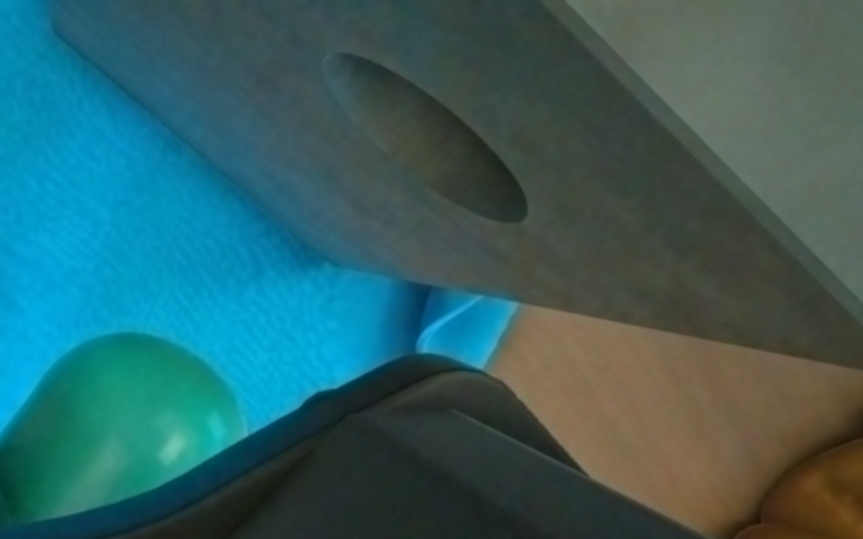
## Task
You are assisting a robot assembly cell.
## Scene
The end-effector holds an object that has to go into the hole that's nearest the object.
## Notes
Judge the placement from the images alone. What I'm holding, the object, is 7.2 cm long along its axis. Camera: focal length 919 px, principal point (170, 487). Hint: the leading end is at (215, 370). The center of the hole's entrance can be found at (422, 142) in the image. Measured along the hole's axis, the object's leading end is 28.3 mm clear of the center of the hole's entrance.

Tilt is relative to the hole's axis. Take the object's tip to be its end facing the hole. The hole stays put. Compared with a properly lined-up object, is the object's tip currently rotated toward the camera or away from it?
The tip is rotated 4° away from the camera.
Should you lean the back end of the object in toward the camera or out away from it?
away
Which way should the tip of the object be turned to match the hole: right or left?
Left
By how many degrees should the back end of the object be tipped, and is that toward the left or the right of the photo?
8°, toward the right.
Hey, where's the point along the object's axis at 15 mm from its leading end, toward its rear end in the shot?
(106, 476)
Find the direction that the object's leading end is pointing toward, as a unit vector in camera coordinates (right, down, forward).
[0.72, -0.69, -0.10]
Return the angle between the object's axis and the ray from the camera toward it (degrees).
89°
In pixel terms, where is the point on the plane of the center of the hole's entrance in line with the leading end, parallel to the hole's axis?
(402, 126)
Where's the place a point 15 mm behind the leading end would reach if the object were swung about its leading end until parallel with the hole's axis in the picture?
(123, 489)
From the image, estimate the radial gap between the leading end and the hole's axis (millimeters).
2.4 mm
